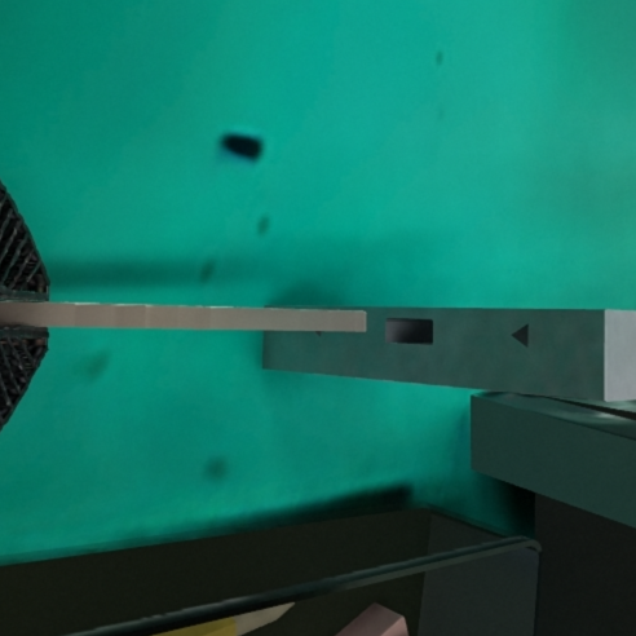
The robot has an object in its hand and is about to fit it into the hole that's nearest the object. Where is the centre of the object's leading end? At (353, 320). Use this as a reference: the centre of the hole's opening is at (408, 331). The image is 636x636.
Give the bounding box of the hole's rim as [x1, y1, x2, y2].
[385, 317, 433, 345]

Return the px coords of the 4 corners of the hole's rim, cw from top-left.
(385, 317), (433, 319), (432, 345), (385, 342)

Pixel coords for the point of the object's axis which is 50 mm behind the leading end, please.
(156, 316)

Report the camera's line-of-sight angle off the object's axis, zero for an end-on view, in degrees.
60°

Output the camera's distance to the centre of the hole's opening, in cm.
24.7 cm

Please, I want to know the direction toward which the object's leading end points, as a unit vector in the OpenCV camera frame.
[0.88, 0.06, 0.47]

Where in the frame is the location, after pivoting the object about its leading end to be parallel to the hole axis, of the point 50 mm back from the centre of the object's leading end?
(182, 316)

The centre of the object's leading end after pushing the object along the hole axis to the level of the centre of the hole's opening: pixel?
(416, 322)

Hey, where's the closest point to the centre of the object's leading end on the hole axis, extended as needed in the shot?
(345, 329)

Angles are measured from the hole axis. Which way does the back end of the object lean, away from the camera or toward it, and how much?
Away from the camera, 14 degrees.

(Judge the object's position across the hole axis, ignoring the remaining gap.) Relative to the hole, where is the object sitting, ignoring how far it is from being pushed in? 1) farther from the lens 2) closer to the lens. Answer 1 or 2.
2

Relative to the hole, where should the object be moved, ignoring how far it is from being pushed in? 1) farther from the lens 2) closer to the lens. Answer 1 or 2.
1

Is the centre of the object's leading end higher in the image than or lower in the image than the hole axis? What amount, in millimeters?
Higher, 2.3 mm
